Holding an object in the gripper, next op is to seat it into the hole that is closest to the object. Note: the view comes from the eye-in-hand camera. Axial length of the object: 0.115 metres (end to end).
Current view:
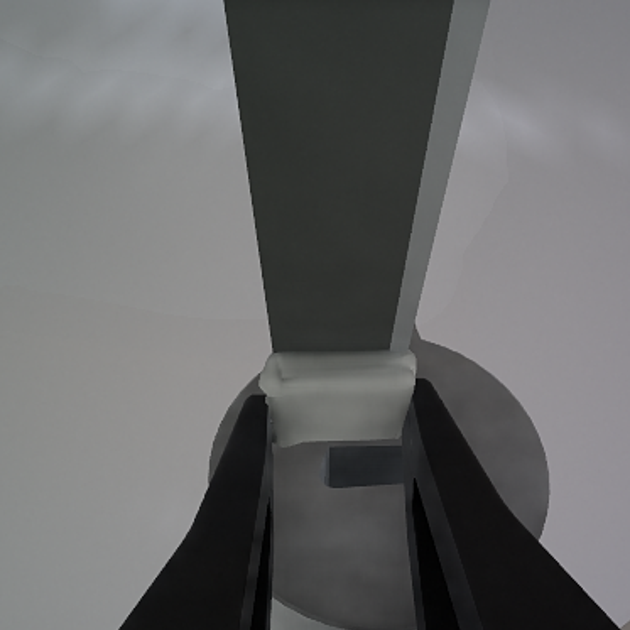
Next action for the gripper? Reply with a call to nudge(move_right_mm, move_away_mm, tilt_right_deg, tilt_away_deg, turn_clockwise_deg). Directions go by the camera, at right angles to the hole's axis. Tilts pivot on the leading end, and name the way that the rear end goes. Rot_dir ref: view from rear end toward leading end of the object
nudge(8.3, 12.9, -1, 14, 0)
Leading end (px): (338, 429)
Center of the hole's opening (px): (380, 466)
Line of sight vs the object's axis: 17 deg
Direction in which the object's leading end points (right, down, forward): [-0.06, 0.32, 0.94]
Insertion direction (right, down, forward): [-0.06, 0.55, 0.83]
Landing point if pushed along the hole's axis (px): (335, 519)
